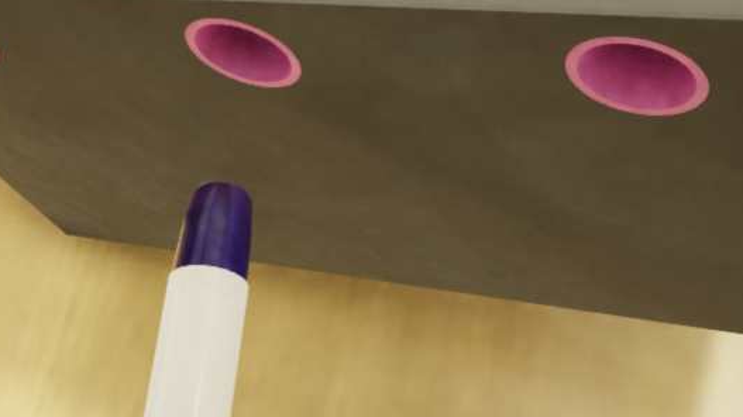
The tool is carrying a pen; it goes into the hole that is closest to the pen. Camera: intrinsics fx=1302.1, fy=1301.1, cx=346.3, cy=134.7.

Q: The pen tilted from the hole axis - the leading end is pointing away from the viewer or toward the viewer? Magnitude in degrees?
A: 9 degrees away
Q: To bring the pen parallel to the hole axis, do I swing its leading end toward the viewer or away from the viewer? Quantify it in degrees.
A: 9 degrees toward
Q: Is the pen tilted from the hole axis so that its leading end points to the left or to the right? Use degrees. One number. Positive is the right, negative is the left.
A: -10
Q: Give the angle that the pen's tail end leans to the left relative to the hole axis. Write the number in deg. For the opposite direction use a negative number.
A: -10
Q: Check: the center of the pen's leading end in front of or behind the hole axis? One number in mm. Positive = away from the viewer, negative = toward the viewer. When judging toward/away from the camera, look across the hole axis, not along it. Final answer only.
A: 3
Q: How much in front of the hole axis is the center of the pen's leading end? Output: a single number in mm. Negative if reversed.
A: -3
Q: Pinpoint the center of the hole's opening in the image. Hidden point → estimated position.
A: [242, 53]
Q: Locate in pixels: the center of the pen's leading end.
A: [224, 187]
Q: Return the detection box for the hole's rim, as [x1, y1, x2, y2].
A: [194, 24, 291, 82]
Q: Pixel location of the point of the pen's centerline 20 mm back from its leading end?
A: [201, 322]
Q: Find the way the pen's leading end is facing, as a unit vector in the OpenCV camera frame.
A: [0.09, -0.84, 0.53]
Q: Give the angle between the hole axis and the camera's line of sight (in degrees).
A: 63
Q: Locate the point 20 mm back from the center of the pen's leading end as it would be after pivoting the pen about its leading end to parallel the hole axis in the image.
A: [171, 322]
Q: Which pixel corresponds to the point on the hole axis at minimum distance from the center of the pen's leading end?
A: [196, 168]
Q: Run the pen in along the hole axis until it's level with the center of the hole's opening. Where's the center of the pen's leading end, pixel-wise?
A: [268, 73]
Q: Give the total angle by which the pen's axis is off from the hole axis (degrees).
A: 13
